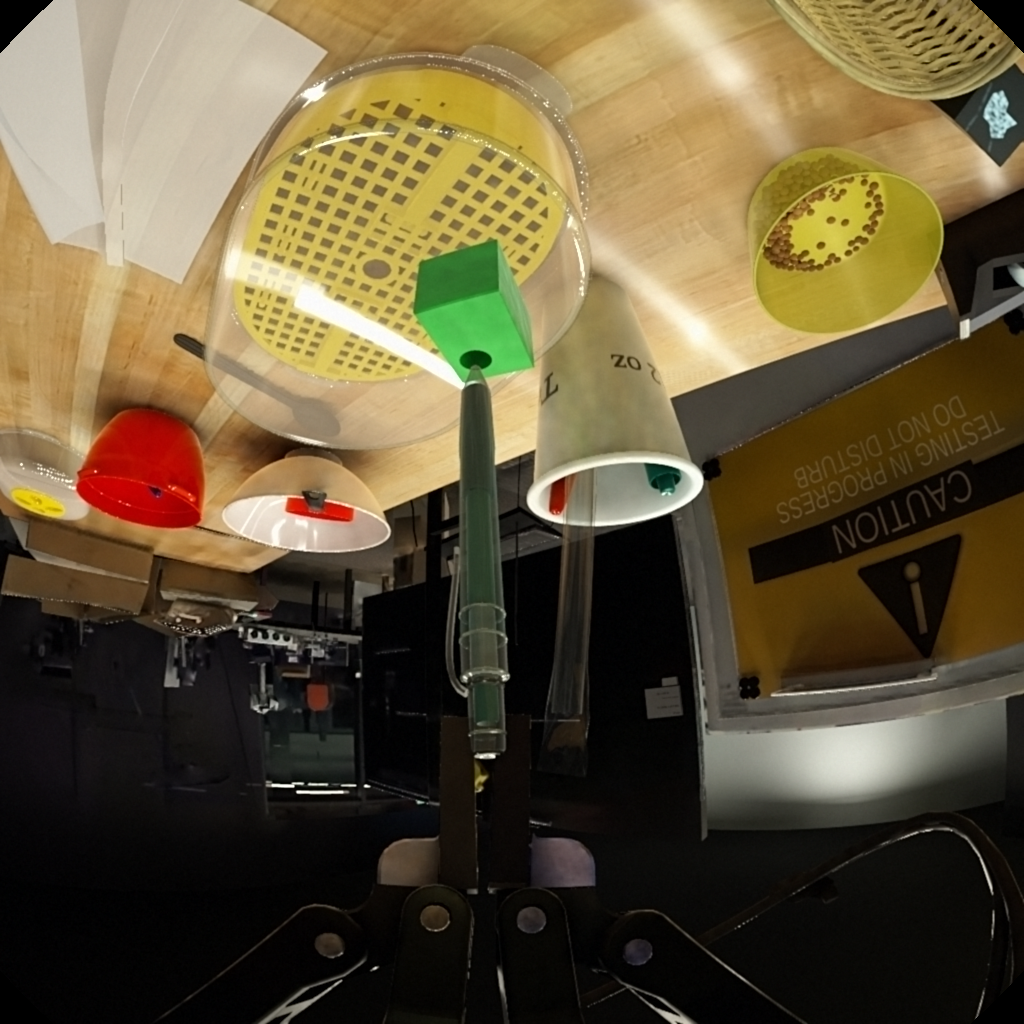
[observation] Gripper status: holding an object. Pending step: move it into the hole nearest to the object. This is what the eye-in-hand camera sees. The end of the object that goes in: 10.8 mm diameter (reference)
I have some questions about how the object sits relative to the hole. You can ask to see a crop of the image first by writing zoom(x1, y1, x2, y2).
zoom(370, 280, 570, 480)
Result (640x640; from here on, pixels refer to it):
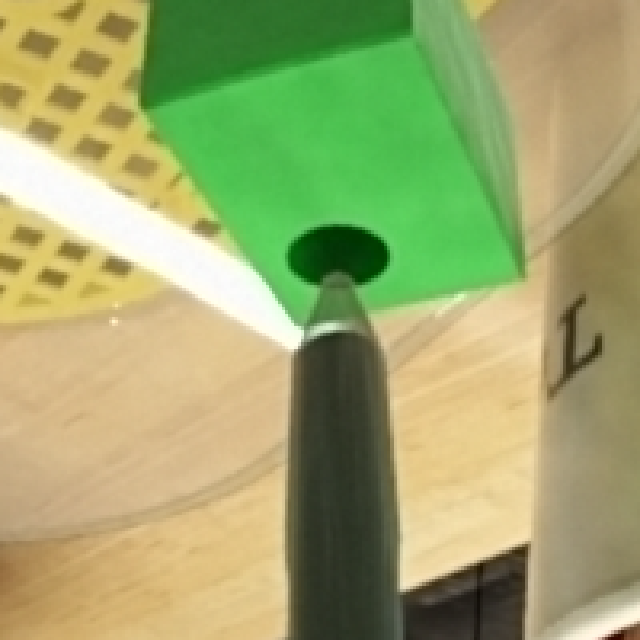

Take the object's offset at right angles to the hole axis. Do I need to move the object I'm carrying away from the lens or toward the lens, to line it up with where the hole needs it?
I need to move it away from the lens.

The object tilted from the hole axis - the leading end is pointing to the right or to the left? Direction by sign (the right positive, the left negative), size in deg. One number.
0

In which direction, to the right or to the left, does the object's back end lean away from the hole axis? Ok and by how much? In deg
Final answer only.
0 degrees

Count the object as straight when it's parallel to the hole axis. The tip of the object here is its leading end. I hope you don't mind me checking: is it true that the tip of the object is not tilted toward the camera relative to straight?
Yes

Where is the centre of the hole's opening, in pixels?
[338, 257]

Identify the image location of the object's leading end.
[337, 279]

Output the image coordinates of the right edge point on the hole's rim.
[391, 257]

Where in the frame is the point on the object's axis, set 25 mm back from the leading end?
[339, 400]

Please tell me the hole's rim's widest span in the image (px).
105 px

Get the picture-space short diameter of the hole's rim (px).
64 px

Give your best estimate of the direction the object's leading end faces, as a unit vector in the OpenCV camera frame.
[-0.07, -0.76, 0.65]

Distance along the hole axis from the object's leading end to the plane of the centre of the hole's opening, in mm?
10.0 mm

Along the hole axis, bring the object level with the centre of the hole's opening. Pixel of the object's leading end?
[337, 216]

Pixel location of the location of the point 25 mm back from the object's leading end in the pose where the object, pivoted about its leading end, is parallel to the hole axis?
[337, 455]
